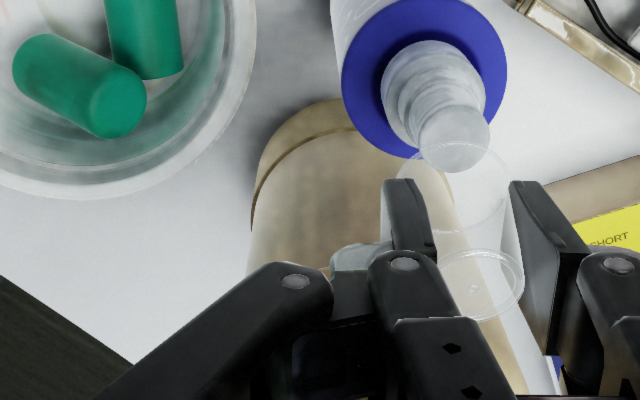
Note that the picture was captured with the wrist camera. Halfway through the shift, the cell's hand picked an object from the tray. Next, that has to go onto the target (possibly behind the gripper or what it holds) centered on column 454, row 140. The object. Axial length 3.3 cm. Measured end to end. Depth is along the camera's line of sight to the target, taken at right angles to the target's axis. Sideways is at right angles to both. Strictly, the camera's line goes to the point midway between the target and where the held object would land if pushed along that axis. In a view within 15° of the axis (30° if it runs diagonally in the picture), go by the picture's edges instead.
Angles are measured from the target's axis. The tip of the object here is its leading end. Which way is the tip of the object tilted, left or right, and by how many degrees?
Right, 7 degrees
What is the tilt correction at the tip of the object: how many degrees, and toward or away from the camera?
13° away from the camera
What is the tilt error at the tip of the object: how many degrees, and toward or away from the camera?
13° toward the camera
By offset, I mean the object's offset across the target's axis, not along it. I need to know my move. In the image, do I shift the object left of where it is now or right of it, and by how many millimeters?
Right of it, 5.4 mm
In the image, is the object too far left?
Yes
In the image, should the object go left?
No
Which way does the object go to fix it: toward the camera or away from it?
Toward the camera, 7.6 mm.
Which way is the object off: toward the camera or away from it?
Away from the camera, 7.6 mm.
